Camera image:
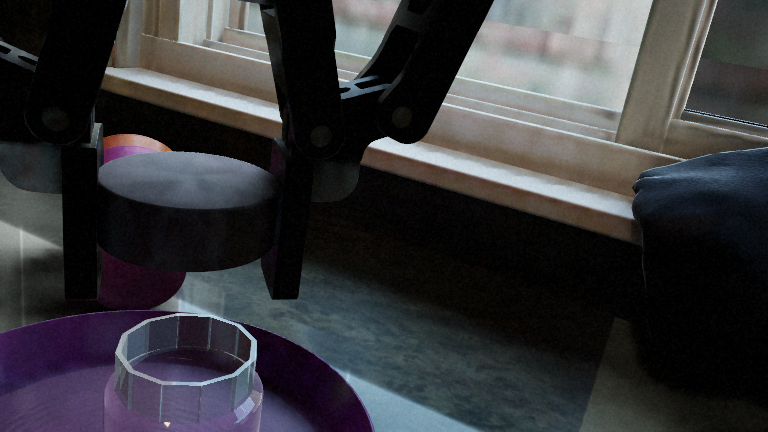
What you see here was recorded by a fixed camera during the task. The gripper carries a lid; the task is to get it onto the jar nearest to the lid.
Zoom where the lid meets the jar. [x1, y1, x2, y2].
[0, 102, 330, 432]
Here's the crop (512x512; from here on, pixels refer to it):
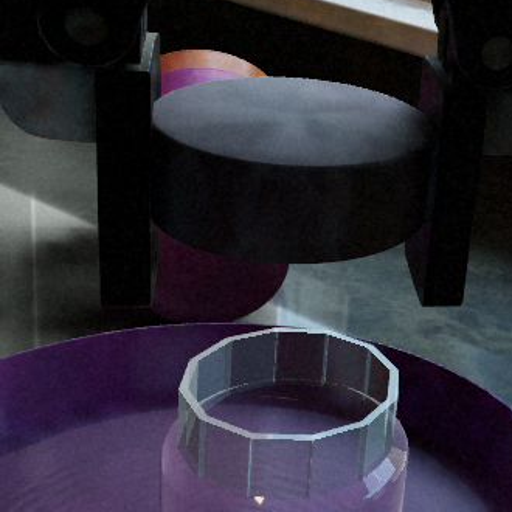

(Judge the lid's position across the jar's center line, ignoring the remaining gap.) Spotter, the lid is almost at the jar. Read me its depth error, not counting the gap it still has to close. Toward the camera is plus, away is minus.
+2.6 mm

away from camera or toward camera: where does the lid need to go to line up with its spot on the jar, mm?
away from camera, 2.6 mm

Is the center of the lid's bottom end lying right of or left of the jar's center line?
Left

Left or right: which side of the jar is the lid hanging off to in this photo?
left

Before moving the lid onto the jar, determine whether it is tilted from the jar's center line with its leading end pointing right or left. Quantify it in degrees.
Right, 1°

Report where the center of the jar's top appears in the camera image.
(293, 379)

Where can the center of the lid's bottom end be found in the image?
(291, 204)

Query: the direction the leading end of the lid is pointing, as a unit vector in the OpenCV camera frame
[-0.15, 0.92, 0.35]

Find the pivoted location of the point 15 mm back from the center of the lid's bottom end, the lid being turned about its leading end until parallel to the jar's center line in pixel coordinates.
(296, 115)

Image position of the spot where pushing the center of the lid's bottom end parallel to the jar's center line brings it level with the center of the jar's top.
(280, 387)
